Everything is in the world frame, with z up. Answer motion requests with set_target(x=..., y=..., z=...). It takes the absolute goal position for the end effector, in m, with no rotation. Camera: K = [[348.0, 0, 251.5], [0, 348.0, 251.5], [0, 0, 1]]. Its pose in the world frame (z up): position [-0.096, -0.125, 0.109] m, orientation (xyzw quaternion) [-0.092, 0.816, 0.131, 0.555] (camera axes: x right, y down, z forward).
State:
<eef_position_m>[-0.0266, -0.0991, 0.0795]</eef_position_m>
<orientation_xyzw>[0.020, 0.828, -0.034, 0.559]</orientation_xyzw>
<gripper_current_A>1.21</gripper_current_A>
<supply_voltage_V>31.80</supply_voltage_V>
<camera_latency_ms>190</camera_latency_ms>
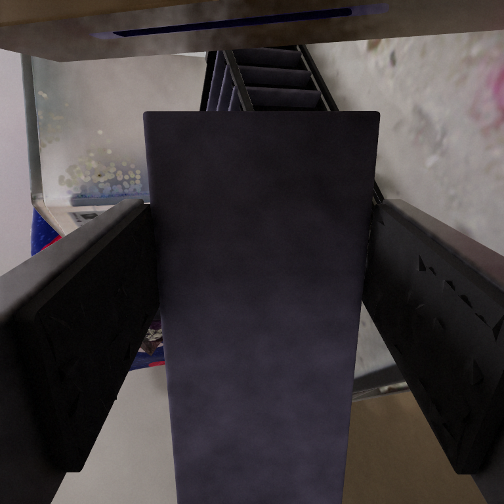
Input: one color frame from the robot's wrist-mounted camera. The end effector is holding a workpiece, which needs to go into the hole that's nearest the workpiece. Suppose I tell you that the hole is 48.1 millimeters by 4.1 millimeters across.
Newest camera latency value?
190 ms
